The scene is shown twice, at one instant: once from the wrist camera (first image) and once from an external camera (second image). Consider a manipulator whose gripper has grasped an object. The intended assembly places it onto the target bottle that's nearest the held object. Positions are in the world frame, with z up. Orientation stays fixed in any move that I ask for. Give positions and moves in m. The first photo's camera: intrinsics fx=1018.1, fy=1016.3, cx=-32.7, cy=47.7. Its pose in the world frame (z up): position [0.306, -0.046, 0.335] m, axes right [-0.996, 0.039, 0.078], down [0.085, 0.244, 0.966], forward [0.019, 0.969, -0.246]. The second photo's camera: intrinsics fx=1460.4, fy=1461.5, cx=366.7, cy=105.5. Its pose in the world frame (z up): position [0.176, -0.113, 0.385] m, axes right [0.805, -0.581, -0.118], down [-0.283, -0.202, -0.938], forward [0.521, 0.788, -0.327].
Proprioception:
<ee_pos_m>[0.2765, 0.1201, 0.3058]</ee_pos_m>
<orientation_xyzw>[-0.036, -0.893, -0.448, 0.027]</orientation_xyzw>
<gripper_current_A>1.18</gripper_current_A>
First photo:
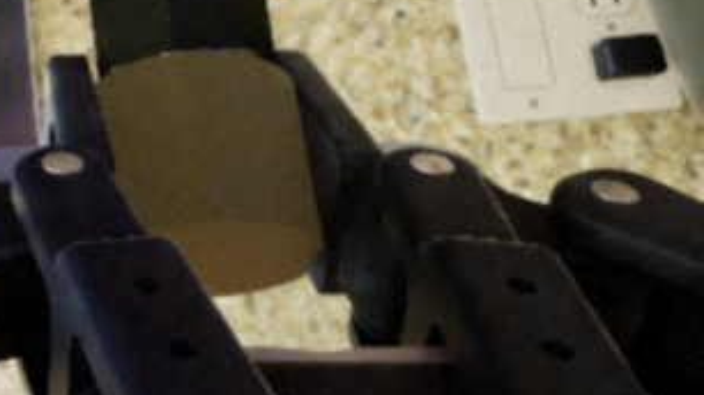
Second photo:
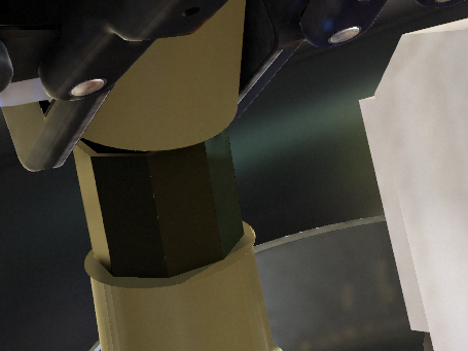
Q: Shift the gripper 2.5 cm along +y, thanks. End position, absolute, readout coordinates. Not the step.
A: [0.2765, 0.1451, 0.3058]
